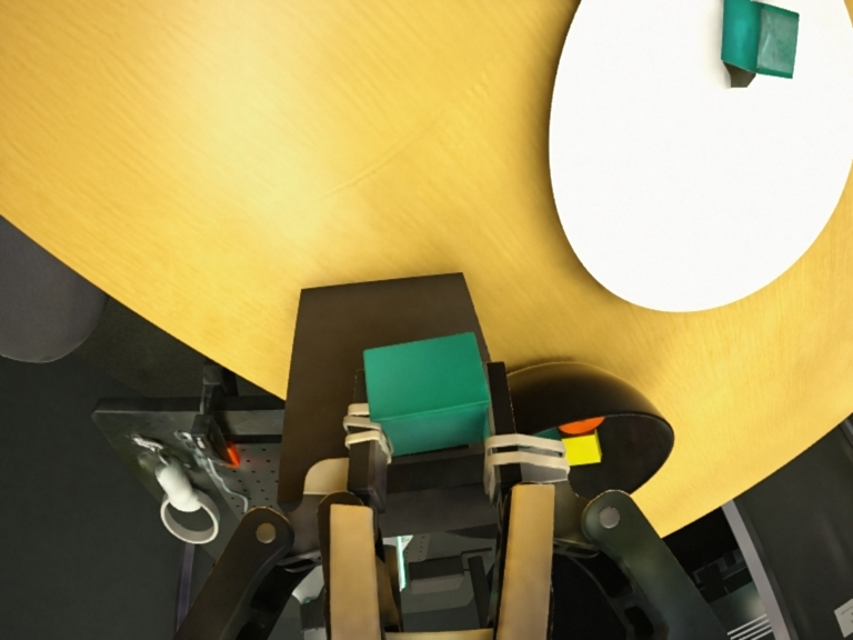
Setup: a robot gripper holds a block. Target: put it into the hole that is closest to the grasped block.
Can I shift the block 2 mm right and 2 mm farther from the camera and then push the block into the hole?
No. That move goes the wrong way. Swing the block's back end 3 degrees right and 15 degrees farther from the camera, pivoting on its leading end. Shift the block 2 mm left and 2 mm farther from the camera. Then guide it straight in.
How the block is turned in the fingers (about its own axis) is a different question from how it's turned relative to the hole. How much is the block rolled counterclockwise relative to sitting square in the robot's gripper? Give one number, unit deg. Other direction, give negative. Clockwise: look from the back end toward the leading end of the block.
6
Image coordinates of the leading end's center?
x=431, y=418
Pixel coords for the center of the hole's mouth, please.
x=425, y=425
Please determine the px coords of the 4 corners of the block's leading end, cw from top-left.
x=381, y=396, x=472, y=381, x=485, y=441, x=389, y=457
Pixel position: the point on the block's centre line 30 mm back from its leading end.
x=424, y=381
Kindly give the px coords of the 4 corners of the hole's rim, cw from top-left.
x=377, y=405, x=465, y=394, x=477, y=446, x=381, y=458
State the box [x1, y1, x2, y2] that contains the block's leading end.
[381, 381, 485, 457]
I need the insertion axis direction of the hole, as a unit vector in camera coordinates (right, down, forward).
[0.03, 0.75, 0.66]
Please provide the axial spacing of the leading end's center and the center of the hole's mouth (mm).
7 mm
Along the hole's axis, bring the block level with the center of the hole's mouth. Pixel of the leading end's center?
x=432, y=430
